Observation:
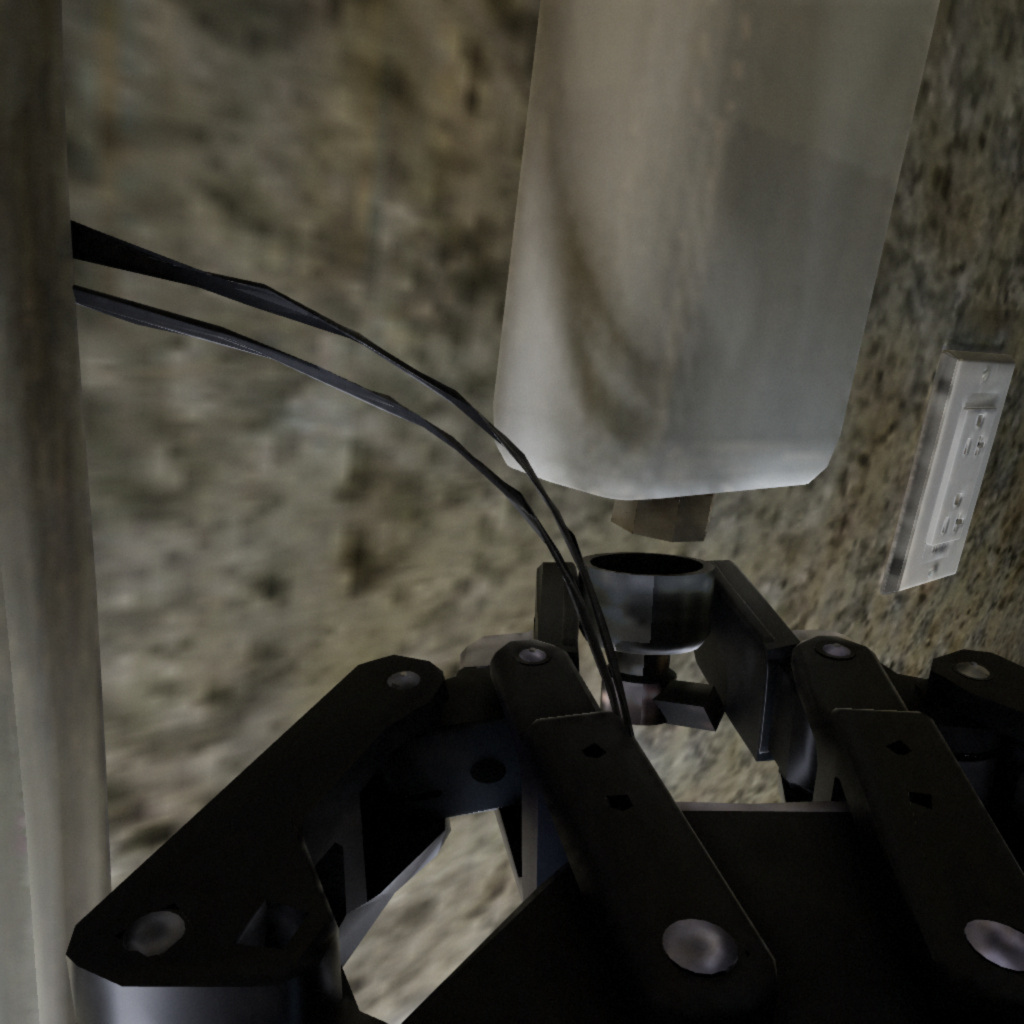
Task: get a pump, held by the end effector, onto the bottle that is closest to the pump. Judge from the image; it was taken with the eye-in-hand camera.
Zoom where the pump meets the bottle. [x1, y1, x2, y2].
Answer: [480, 510, 830, 860]
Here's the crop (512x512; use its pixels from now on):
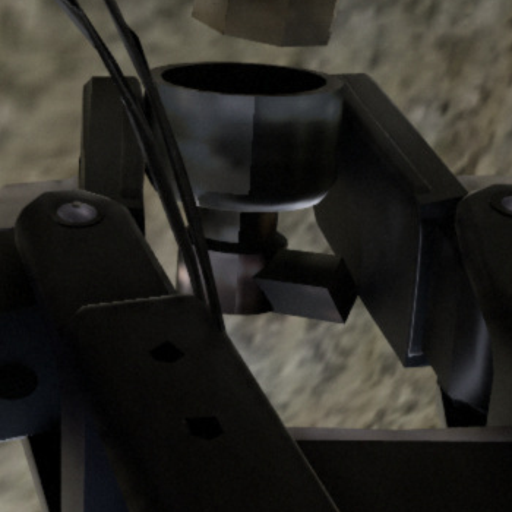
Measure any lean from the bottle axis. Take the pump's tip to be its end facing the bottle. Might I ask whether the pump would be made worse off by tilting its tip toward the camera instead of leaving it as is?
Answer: No
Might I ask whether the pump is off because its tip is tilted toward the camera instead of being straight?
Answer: No
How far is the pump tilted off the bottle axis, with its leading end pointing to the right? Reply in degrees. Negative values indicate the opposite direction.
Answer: -6
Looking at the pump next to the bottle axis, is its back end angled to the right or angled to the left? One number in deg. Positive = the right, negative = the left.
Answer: 6
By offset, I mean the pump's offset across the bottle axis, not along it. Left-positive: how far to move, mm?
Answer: -1.3 mm
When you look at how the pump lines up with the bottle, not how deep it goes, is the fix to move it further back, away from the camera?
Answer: Yes
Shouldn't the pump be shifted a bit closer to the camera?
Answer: No
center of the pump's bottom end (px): (243, 73)
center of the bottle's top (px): (262, 24)
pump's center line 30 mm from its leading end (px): (228, 293)
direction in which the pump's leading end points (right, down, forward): [0.04, -0.99, -0.16]
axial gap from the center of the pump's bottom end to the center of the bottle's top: 3.9 mm
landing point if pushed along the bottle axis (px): (248, 45)
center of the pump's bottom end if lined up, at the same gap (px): (257, 51)
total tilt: 8 deg
